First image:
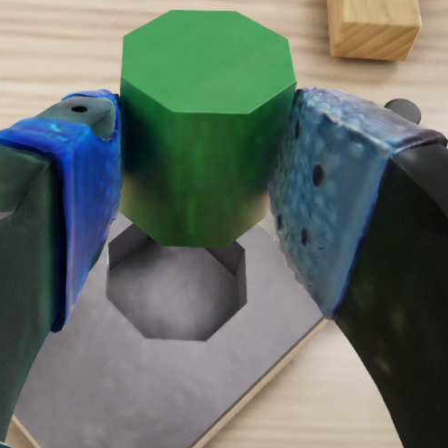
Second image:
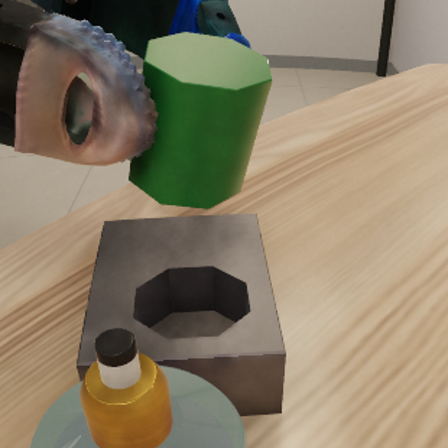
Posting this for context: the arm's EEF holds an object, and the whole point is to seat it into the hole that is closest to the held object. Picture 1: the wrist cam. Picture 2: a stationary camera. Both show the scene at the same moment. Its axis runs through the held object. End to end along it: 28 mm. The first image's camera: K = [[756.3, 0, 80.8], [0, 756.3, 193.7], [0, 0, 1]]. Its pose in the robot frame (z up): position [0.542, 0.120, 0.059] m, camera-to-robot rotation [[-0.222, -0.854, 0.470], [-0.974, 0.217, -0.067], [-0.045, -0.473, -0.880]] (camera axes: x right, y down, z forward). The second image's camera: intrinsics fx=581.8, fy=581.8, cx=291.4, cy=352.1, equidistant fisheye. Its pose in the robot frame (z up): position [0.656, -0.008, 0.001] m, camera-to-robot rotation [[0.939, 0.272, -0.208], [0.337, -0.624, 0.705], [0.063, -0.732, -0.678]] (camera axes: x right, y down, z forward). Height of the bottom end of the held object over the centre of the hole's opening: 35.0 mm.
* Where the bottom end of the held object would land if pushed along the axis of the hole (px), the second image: (191, 300)
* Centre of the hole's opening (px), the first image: (175, 272)
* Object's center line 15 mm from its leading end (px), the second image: (196, 114)
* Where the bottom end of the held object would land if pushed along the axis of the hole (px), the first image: (176, 272)

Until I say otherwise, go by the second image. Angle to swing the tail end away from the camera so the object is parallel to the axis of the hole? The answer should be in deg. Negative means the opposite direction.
11

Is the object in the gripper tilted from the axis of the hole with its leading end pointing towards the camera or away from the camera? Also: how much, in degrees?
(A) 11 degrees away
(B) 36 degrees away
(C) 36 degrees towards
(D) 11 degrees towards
A

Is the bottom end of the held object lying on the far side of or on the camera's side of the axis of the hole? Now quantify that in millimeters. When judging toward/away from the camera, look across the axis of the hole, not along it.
0 mm
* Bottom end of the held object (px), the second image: (185, 173)
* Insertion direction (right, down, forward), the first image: [0.04, 0.47, 0.88]
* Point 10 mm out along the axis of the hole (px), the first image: (179, 253)
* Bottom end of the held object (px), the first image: (190, 192)
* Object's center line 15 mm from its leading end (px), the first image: (198, 126)
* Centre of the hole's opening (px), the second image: (191, 299)
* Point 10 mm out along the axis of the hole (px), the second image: (189, 266)

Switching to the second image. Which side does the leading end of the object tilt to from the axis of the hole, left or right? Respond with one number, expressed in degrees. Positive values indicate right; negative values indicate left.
-10

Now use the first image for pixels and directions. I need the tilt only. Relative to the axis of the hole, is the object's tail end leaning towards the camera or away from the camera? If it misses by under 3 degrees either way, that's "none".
Away

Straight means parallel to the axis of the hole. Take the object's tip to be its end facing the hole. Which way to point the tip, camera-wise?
Away from the camera.
